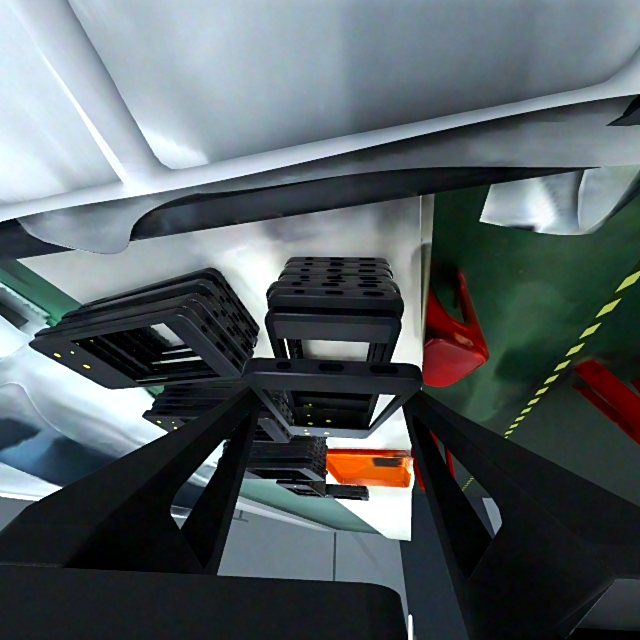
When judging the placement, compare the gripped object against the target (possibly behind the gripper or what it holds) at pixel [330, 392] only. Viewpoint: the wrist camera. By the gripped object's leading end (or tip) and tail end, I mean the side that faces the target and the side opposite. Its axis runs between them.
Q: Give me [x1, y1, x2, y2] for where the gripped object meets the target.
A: [190, 220, 480, 510]
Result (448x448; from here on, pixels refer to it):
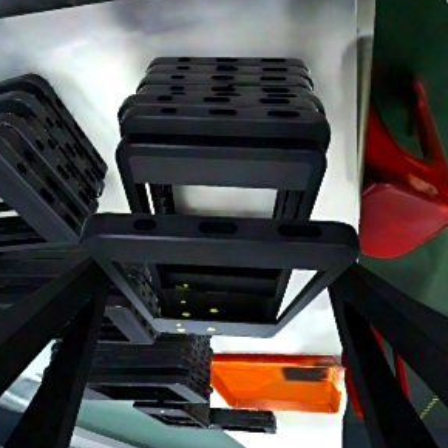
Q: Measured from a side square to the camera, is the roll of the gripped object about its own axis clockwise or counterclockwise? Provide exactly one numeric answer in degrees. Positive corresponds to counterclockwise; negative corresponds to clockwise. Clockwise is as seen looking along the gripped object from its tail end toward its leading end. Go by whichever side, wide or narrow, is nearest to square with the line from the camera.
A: 0
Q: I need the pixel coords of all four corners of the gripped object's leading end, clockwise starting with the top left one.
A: (77, 210), (365, 221), (272, 326), (157, 320)
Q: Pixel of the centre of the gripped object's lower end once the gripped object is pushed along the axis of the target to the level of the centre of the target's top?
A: (217, 261)
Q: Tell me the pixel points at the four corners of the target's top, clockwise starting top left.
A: (108, 143), (334, 151), (273, 330), (161, 321)
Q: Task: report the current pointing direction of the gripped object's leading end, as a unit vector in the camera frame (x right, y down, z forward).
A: [0.05, -0.81, 0.59]
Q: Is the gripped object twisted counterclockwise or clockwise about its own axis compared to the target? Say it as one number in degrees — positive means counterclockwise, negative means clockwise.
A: -1
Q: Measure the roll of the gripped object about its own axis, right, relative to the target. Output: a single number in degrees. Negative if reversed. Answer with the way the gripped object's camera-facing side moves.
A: 1
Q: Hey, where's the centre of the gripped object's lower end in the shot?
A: (215, 292)
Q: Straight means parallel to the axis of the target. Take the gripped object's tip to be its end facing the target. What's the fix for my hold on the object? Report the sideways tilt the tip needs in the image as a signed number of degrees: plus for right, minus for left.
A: 2°
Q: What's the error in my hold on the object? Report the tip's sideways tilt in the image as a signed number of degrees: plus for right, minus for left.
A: -2°
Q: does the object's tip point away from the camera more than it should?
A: no
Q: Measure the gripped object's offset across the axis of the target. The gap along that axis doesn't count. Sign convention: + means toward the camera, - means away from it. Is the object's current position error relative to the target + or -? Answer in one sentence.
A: The error is +.
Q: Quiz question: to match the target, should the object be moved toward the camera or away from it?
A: Away from it
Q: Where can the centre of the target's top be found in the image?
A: (217, 266)
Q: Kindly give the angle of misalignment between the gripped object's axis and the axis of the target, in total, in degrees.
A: 10
